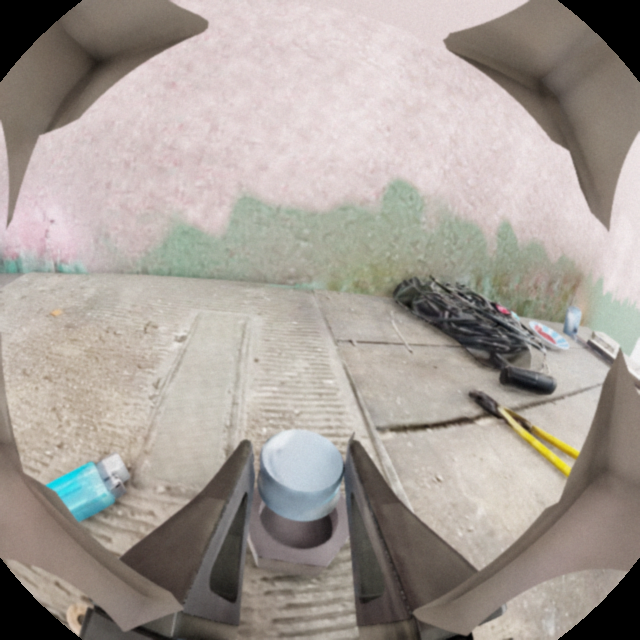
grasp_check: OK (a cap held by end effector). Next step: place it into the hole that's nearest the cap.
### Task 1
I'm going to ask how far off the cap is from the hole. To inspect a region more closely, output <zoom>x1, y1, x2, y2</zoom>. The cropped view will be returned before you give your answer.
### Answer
<zoom>200, 420, 370, 590</zoom>
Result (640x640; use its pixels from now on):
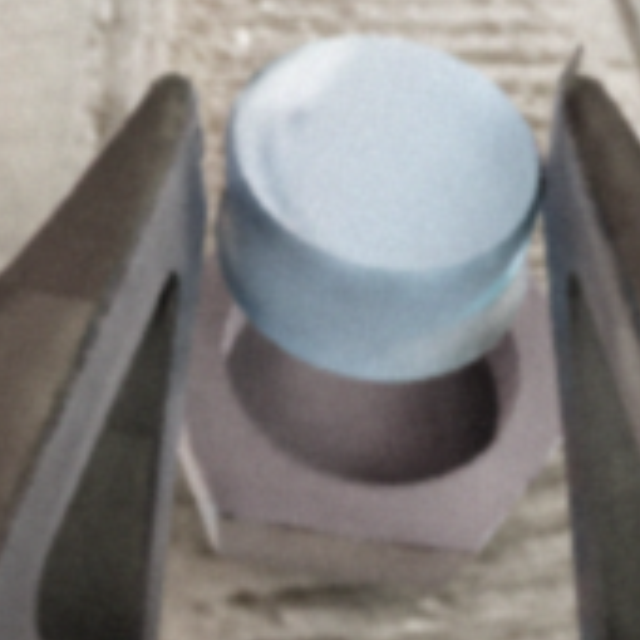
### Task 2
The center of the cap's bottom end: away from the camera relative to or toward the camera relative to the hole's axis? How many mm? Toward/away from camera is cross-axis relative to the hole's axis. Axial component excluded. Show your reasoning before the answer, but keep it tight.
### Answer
Leading end at (371, 248), hole at (373, 356)
Gap along the axis ≈ 19.4 mm
Pushed straight in, it lands at (353, 320)
Its miss has a component of 29.2 px away from the camera
Scale that way ≈ 6.95 px/mm
Offset = 29.2 / 6.95 = 4.2 mm
Final answer: away, 4.2 mm
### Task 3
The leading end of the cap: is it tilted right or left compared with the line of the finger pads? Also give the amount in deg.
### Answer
left, 8°
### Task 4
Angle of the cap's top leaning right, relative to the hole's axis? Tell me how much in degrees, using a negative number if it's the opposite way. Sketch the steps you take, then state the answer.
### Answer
Leading end at (371, 248)
20 mm back along its center line: (400, 145)
If it were straight, that would be at (396, 148)
The difference has a component of 2.5 px right
At about 10.59 px/mm, that's 2.5 / 10.59 = 0.2 mm
Its top leans asin(0.2 / 20) = 1° that way, so its leading end points left
Final answer: 1
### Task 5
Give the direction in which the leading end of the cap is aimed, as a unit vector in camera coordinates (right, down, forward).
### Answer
[-0.19, 0.90, 0.40]
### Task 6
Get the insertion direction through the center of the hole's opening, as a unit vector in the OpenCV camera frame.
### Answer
[-0.17, 0.89, 0.42]
